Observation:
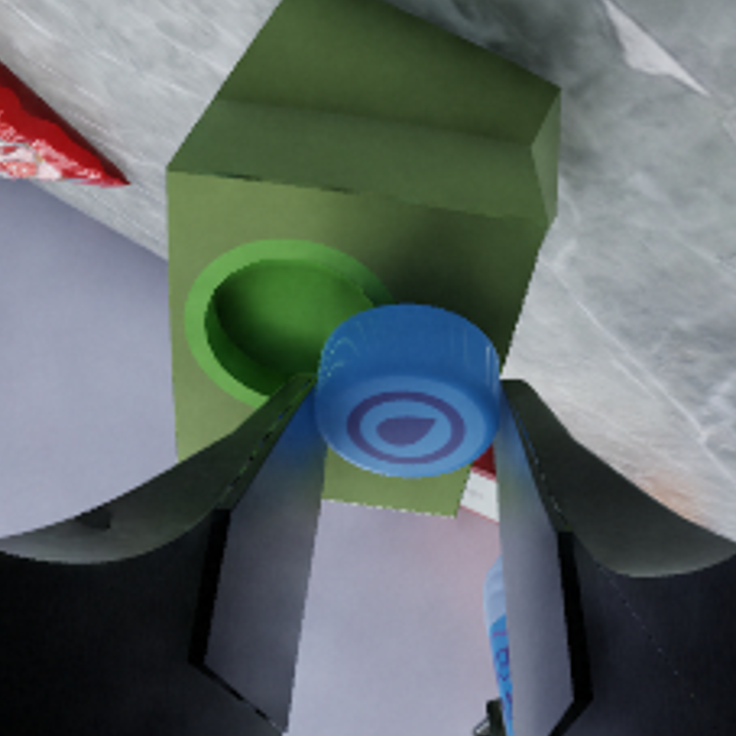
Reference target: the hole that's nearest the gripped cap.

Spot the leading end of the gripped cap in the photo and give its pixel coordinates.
(409, 369)
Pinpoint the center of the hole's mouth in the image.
(292, 335)
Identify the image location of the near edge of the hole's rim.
(299, 259)
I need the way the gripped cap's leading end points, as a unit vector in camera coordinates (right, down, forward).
[0.05, -0.78, 0.62]
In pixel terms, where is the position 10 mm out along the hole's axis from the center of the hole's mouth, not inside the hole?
(284, 369)
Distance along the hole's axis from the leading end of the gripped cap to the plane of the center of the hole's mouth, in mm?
5 mm
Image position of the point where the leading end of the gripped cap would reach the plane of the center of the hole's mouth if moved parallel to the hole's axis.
(410, 352)
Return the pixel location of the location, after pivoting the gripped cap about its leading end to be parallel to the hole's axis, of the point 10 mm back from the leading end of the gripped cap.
(408, 406)
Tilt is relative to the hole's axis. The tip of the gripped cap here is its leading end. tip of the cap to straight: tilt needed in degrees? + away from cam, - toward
+8°
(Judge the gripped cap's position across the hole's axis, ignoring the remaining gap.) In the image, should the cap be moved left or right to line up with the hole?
Left
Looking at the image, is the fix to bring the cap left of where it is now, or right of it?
The fix is to bring it left.
